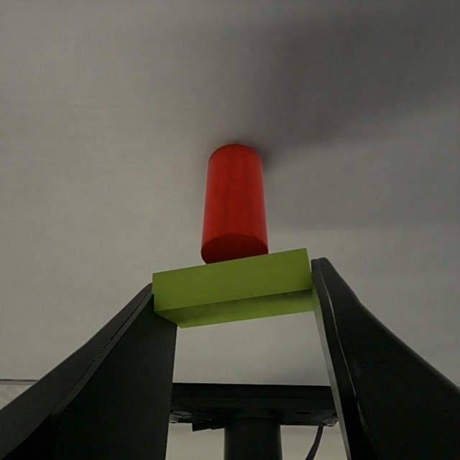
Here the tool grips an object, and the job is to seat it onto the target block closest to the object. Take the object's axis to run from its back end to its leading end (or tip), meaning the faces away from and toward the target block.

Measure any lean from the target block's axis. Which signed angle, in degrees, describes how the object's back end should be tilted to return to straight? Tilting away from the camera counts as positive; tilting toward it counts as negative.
-13.3°
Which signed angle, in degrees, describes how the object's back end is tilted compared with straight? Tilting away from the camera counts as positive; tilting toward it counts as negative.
+13.3°
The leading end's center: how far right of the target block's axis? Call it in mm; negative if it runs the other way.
+0.4
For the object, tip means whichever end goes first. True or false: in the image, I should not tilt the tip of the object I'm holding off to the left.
True
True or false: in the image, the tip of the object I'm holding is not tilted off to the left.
False
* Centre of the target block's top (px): [234, 255]
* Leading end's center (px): [235, 274]
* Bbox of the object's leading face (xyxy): [152, 247, 311, 294]
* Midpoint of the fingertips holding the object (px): [230, 272]
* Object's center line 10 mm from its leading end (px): [237, 302]
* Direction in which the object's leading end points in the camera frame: [-0.07, -0.88, 0.47]
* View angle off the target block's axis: 52.8°
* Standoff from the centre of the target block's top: 8.3 mm
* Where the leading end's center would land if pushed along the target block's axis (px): [235, 254]
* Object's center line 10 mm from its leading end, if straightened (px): [235, 299]
